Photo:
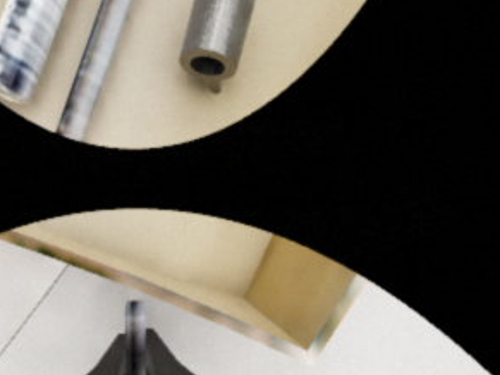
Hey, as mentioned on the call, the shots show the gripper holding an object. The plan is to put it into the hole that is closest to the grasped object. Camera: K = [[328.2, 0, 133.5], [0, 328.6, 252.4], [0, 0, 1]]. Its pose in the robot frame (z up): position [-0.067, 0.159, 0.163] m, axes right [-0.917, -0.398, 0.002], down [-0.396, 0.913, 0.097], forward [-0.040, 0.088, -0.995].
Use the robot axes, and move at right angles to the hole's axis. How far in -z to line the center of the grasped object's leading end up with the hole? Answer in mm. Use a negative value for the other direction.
+7.3
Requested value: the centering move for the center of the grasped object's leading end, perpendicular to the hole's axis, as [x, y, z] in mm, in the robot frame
[-5.3, -0.9, -7.3]
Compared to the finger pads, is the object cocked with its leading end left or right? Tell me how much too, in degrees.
Left, 1°
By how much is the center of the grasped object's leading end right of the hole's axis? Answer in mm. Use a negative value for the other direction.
-4.8
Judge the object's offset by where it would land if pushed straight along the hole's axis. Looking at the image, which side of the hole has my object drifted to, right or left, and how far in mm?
Left, 4.8 mm
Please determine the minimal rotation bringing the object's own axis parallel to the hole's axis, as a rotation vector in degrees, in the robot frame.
[-5, -1, -15]
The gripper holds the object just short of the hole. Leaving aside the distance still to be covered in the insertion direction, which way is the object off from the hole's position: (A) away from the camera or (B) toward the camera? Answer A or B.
B
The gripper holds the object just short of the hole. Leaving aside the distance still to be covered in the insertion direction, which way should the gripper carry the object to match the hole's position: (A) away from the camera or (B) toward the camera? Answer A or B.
A
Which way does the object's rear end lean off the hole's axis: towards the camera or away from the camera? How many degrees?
Towards, 3°
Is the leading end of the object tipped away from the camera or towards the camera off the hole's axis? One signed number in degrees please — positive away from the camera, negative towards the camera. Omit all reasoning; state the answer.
+3
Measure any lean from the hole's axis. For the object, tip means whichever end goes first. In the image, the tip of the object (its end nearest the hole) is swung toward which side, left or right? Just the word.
left
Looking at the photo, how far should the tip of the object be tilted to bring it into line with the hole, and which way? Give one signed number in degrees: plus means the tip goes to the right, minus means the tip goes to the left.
15°
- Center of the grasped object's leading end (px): x=134, y=300
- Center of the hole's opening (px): x=207, y=66
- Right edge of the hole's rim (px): x=224, y=70
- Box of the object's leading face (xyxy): [125, 298, 144, 301]
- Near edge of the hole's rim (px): x=210, y=57
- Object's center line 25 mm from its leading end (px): x=135, y=362
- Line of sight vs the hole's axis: 64°
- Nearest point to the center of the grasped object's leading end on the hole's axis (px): x=147, y=299
